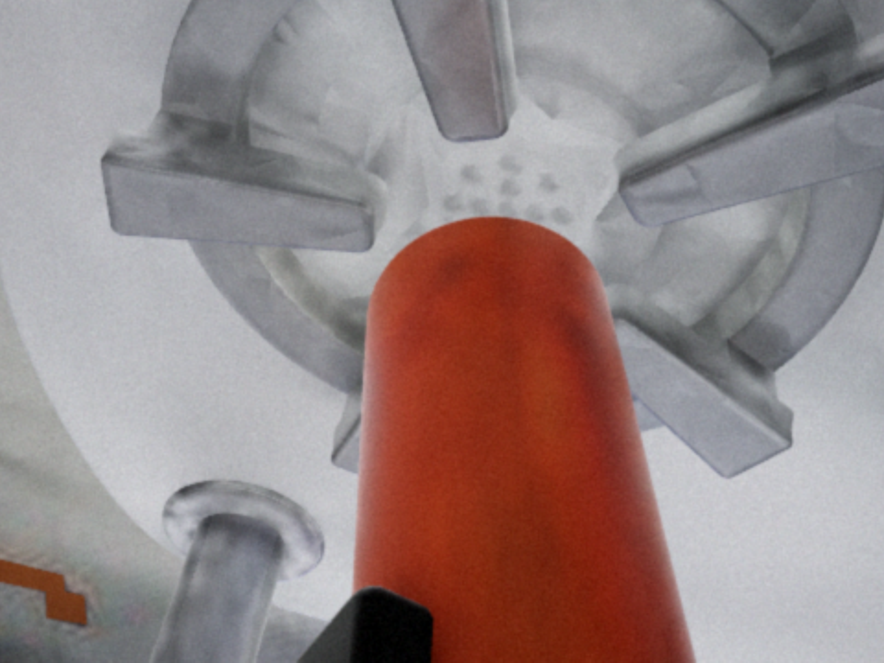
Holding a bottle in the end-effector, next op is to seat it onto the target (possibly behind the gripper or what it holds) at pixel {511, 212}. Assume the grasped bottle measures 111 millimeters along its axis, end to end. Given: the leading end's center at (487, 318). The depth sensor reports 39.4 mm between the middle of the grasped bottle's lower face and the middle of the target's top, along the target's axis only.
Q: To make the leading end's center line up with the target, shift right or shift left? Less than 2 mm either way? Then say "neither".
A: neither
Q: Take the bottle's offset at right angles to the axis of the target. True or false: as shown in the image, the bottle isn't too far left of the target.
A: False
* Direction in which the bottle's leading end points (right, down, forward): [-0.04, -0.54, 0.84]
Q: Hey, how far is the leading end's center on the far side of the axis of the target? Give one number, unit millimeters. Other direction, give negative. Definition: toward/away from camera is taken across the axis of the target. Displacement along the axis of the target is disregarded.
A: -10.0
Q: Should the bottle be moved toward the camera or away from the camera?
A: away from the camera
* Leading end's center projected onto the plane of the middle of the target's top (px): (510, 166)
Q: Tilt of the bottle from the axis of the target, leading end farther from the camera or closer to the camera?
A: Farther
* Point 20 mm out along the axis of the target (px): (500, 284)
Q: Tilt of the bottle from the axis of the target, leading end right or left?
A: Left
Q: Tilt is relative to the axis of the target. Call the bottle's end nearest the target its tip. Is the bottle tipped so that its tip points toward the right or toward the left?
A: Its tip points toward the left.
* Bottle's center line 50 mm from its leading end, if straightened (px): (442, 613)
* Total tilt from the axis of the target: 13.7 degrees
